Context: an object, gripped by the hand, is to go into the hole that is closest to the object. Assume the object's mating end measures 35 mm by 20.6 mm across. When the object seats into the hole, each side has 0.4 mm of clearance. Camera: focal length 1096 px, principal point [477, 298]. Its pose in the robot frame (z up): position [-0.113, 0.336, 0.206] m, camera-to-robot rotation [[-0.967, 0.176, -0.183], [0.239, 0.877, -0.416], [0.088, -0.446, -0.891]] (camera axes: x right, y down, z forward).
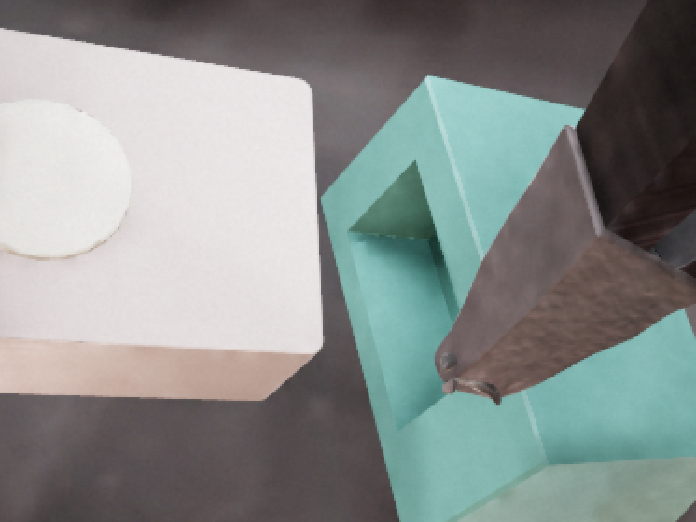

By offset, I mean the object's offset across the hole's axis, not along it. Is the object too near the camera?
Yes

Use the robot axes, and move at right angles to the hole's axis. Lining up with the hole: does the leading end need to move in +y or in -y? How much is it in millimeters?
3.3 mm -y

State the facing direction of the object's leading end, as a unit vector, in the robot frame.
[-0.93, 0.09, -0.36]

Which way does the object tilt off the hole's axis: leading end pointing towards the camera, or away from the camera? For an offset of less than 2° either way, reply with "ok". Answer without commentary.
towards

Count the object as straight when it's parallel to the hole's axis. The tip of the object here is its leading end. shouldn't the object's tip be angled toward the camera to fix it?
no

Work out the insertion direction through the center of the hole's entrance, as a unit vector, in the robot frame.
[-0.86, -0.03, -0.51]

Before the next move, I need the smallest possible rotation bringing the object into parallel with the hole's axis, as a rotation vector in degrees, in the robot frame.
[-3, -10, 6]

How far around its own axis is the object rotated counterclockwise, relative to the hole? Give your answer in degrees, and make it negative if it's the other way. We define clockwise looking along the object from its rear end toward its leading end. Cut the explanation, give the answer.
-10

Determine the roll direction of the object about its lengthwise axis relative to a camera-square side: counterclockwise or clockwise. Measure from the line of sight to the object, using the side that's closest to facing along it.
counterclockwise
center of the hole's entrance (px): [406, 295]
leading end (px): [290, 244]
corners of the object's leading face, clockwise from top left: [311, 80], [324, 354], [270, 401], [263, 154]
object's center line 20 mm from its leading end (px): [124, 228]
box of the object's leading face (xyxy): [263, 80, 324, 401]
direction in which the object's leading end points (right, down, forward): [0.89, 0.07, 0.45]
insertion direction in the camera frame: [0.78, 0.05, 0.63]
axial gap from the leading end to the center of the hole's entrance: 29.1 mm
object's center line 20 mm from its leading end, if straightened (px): [134, 230]
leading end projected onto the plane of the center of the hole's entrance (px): [473, 260]
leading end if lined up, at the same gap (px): [231, 284]
